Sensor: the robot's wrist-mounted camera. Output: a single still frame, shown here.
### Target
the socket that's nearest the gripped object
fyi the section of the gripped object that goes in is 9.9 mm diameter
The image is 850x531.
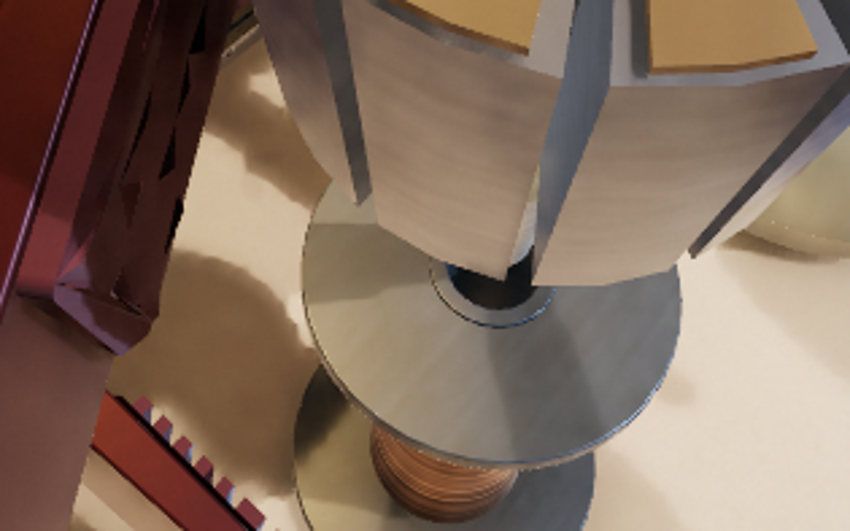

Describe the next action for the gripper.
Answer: Swing the gripped object's top 19 degrees away from the viewer, pivoting on its bottom. Move the gripped object 3.0 mm toward the viewer. Then slide it straight in.

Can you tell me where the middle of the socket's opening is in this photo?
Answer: (494, 264)

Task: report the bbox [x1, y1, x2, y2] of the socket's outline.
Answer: [447, 223, 541, 308]

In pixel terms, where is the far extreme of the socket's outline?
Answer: (504, 225)

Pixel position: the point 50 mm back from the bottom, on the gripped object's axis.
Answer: (524, 118)

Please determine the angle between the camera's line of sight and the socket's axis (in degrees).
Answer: 32 degrees

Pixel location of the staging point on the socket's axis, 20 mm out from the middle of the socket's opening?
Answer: (515, 185)

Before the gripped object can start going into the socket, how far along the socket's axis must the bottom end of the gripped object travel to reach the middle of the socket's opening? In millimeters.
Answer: 3.4 mm

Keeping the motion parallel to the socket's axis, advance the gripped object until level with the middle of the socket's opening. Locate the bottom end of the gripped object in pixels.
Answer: (495, 246)
